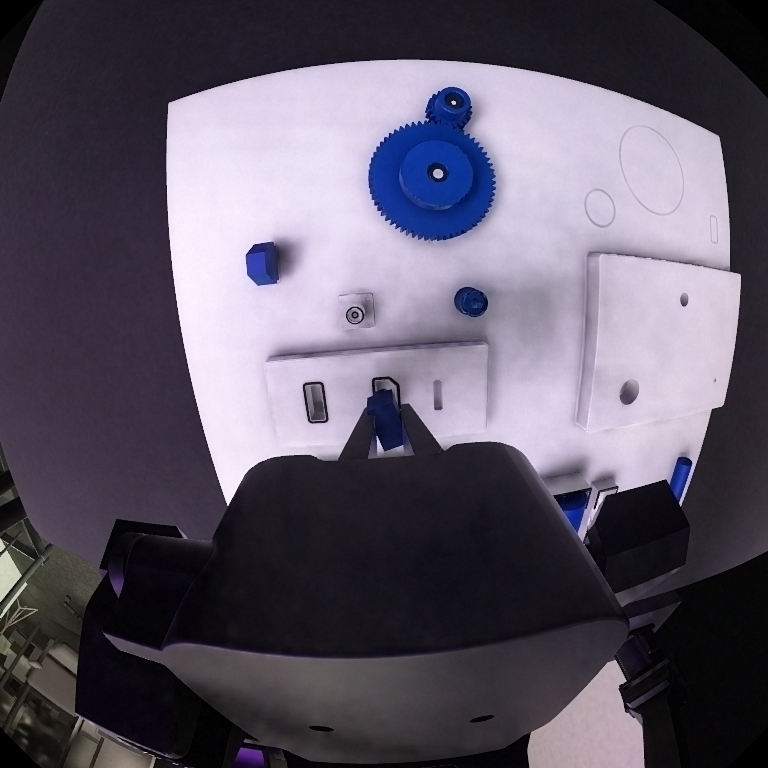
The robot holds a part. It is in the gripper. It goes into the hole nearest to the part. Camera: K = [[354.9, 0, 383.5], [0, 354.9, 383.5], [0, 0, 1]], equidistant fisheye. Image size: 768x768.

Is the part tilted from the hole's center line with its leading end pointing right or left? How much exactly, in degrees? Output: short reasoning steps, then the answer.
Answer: Leading end at (386, 404)
20 mm back along its center line: (388, 421)
If it were straight, that would be at (388, 420)
The difference has a component of 0.4 px left
At about 2.23 px/mm, that's 0.4 / 2.23 = 0.2 mm
Its back end leans asin(0.2 / 20) = 1° that way, so its leading end points right
=> right, 1°
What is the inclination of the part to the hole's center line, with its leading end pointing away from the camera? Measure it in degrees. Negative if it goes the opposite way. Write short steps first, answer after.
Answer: If it were straight, the part would be seen about 22° from end-on
It's seen about 23° from end-on
Its back end leans 23 - 22 = 1° away from the camera, so its leading end points toward the camera
=> -1
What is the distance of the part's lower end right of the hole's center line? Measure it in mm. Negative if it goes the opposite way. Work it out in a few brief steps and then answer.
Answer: Leading end at (386, 404), hole at (386, 397)
Gap along the axis ≈ 6.8 mm
Pushed straight in, it lands at (386, 399)
Its miss has a component of 0.8 px left
Scale that way ≈ 1.93 px/mm
Offset = 0.8 / 1.93 = 0.4 mm
=> -0.4
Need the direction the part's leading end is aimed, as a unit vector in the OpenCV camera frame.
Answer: [-0.02, -0.34, 0.94]
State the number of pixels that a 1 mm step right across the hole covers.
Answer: 1.9
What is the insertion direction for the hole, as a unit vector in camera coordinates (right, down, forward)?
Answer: [-0.03, -0.32, 0.95]
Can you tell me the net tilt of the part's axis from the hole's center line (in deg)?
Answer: 1°
